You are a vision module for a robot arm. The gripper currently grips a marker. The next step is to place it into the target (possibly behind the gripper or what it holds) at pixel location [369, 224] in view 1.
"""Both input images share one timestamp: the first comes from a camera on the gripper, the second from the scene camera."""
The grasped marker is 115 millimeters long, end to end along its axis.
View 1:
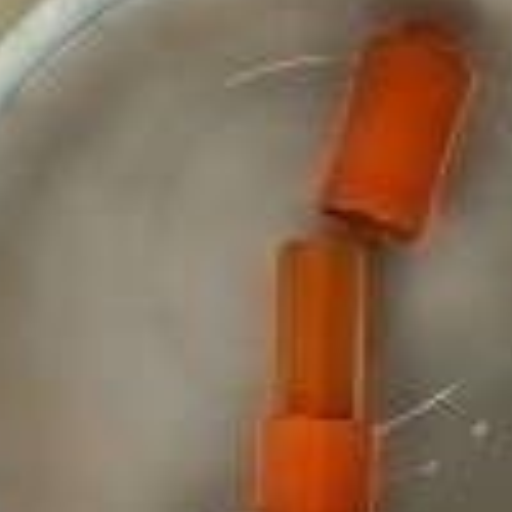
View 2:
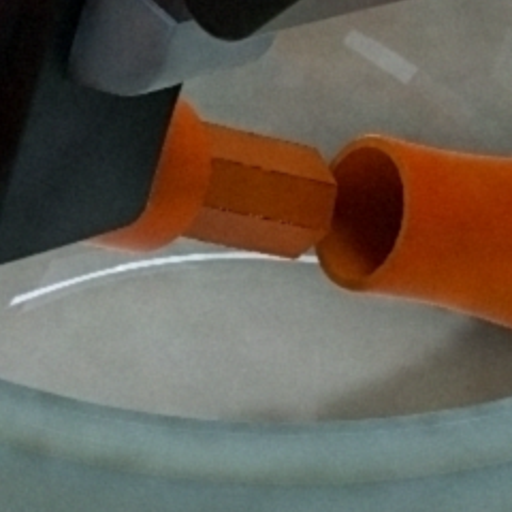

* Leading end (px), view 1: [322, 248]
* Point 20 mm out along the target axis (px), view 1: [330, 348]
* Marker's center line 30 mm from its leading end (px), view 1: [316, 443]
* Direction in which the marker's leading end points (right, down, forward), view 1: [0.06, -1.00, 0.06]
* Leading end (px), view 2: [288, 201]
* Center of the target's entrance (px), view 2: [360, 213]
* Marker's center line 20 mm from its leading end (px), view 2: [181, 177]
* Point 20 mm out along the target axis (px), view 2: [217, 186]
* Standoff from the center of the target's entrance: 5.6 mm
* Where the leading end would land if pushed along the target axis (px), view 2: [327, 208]
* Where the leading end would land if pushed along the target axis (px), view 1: [332, 214]
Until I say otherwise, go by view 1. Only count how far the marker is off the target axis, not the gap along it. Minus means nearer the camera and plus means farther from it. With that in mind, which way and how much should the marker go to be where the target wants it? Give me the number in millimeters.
-2.0 mm
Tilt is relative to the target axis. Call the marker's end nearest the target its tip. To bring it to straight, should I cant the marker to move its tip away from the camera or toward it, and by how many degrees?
Tip toward the camera, 6°
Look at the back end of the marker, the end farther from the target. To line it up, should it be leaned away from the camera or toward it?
Away
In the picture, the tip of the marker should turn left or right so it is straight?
right
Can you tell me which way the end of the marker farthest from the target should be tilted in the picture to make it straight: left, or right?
Left
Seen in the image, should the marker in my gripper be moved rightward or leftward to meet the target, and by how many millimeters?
Rightward, 5.8 mm
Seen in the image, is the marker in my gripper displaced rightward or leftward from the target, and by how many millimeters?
Leftward, 5.8 mm
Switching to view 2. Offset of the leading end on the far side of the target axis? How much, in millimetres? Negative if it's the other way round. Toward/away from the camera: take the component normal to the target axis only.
6.1
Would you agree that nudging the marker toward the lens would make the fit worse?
No
